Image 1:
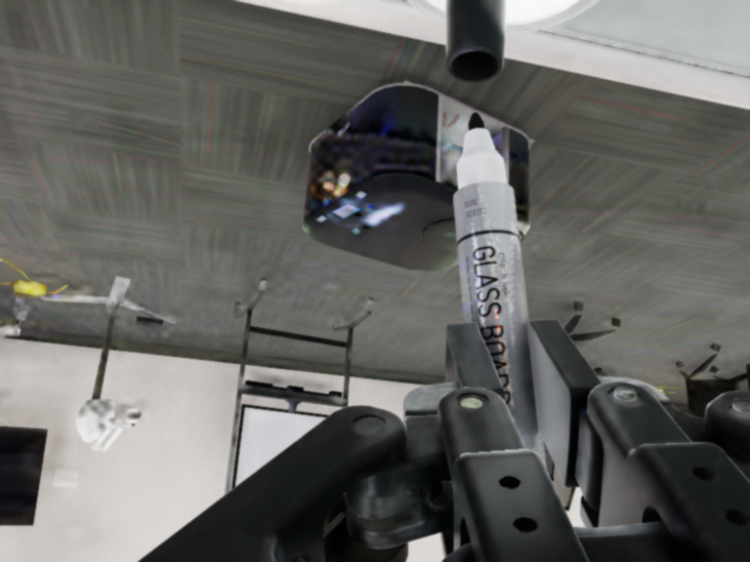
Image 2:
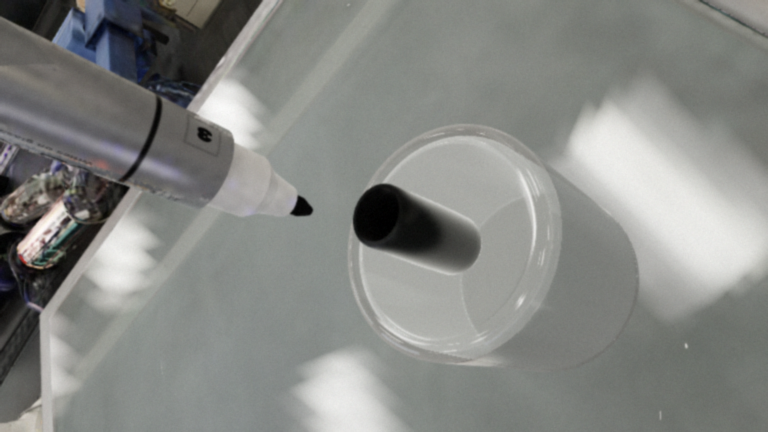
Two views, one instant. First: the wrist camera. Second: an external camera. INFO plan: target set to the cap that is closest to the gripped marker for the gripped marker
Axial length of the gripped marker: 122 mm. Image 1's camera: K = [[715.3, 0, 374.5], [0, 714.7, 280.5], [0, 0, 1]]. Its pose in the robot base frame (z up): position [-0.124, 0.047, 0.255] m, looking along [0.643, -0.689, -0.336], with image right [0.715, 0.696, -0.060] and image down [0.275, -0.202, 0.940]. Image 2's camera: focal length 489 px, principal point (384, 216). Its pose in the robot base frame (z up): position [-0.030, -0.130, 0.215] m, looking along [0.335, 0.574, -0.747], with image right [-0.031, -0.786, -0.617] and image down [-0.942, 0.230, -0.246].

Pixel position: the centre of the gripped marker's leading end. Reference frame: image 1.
(474, 113)
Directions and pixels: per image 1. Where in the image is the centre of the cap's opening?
(474, 66)
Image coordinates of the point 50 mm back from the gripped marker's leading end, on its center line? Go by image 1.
(493, 289)
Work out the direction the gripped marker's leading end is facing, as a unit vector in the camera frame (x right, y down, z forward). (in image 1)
[-0.05, -0.95, 0.32]
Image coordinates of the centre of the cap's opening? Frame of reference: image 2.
(376, 214)
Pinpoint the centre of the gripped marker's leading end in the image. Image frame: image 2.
(311, 211)
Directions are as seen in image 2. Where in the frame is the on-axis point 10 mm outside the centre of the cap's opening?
(349, 203)
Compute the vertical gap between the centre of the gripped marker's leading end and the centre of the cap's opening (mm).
18.6 mm
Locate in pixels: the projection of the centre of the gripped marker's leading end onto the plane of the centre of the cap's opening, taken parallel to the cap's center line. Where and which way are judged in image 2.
(367, 231)
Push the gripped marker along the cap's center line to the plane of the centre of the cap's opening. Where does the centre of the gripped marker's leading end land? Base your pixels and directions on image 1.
(475, 55)
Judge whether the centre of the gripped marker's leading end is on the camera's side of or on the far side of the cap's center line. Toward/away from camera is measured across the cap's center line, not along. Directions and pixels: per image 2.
Far side
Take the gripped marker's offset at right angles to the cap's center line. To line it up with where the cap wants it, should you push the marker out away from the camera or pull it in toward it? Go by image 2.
Pull in
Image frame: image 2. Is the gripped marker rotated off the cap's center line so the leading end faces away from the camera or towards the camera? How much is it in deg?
Towards, 5 degrees
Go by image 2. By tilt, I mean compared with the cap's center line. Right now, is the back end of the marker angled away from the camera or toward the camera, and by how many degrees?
Away from the camera, 5 degrees
